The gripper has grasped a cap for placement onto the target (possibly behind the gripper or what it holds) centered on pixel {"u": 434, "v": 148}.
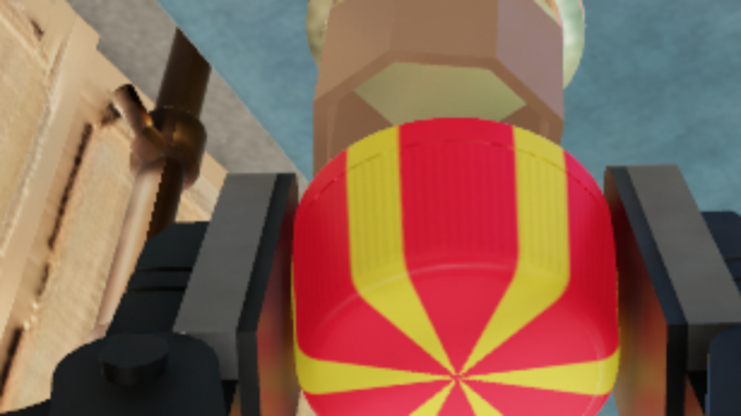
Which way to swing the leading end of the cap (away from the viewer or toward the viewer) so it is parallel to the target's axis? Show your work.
If it were straight, the cap would be seen about 46° from end-on
It's seen about 43° from end-on
Its tail end leans 46 - 43 = 3° toward the viewer, so its leading end points away from the viewer
=> toward
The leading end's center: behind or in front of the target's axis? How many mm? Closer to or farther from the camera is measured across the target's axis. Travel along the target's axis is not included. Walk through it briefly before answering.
Leading end at (451, 239), target at (434, 148)
Gap along the axis ≈ 5.1 mm
Pushed straight on, it lands at (454, 203)
Its miss has a component of 53.1 px away from the viewer
Scale that way ≈ 7.23 px/mm
Offset = 53.1 / 7.23 = 7.3 mm
=> behind, 7.3 mm
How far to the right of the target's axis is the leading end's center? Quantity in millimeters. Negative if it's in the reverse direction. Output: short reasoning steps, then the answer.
Leading end at (451, 239), target at (434, 148)
Gap along the axis ≈ 5.1 mm
Pushed straight on, it lands at (454, 203)
Its miss has a component of 23.1 px to the right
Scale that way ≈ 9.96 px/mm
Offset = 23.1 / 9.96 = 2.3 mm
=> 2.3
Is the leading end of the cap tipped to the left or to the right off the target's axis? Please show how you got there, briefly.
Leading end at (451, 239)
10 mm back along its center line: (454, 312)
If it were straight, that would be at (447, 315)
The difference has a component of 7.6 px to the right
At about 10.62 px/mm, that's 7.6 / 10.62 = 0.7 mm
Its tail end leans asin(0.7 / 10) = 4° that way, so its leading end points to the left
=> left
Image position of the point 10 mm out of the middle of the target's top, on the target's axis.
(429, 220)
